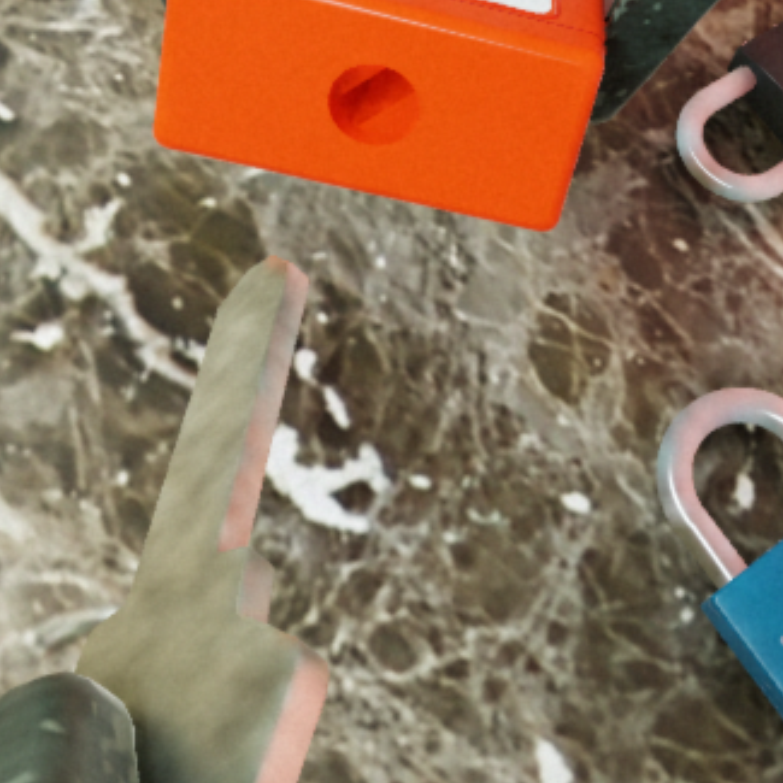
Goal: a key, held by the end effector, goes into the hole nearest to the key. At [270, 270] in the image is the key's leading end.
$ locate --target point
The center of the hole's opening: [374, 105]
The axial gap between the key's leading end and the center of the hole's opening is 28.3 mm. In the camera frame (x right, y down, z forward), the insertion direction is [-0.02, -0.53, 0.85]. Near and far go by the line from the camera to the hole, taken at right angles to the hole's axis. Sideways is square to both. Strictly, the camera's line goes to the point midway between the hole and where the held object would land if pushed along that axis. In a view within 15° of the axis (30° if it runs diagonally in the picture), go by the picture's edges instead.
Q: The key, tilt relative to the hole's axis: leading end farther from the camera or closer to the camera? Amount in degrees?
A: Closer, 4 degrees

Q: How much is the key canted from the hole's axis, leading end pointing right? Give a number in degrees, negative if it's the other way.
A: -3

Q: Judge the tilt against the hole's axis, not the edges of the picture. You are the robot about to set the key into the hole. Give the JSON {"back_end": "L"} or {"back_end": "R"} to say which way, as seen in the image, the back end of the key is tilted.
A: {"back_end": "R"}
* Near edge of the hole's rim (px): [387, 66]
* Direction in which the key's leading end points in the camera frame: [-0.04, -0.59, 0.81]
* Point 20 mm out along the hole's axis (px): [338, 222]
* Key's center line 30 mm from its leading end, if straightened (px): [159, 576]
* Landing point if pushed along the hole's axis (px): [334, 95]
